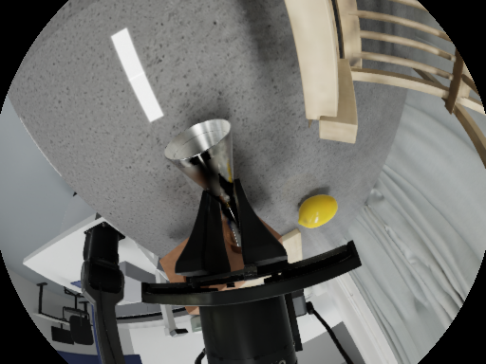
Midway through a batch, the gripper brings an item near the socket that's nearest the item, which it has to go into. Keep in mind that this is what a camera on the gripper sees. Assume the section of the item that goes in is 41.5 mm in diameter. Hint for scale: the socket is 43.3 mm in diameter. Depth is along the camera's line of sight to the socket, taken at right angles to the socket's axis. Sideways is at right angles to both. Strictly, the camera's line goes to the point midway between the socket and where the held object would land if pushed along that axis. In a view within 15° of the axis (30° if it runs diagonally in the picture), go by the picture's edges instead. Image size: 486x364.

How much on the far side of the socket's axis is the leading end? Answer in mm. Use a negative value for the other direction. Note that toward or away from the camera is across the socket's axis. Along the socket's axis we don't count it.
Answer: -7.5
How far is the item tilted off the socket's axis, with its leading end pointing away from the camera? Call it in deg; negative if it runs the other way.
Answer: -5
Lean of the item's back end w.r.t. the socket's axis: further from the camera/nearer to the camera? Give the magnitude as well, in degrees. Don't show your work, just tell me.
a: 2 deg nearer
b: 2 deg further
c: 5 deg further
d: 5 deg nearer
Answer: c
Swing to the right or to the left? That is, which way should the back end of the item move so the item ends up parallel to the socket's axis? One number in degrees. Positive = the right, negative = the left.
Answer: 0
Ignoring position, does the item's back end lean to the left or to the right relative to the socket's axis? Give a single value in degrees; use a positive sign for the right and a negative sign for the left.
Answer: 0
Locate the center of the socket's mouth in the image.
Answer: (242, 237)
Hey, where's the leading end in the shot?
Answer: (242, 229)
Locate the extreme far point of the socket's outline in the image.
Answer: (235, 224)
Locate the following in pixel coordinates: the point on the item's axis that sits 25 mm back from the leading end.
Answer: (235, 216)
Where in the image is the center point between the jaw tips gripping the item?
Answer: (225, 189)
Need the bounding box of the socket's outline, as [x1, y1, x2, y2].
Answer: [226, 222, 260, 253]
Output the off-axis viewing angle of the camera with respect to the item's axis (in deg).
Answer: 34
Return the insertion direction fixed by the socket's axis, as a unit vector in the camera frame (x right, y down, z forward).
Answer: [0.22, 0.65, 0.73]
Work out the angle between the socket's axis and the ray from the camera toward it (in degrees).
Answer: 26
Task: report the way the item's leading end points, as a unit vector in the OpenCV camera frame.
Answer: [0.26, 0.70, 0.67]
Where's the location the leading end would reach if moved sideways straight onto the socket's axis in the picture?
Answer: (235, 226)
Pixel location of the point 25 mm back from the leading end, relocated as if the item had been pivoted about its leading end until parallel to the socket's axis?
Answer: (236, 217)
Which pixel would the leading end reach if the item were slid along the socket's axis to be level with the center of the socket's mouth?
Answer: (248, 240)
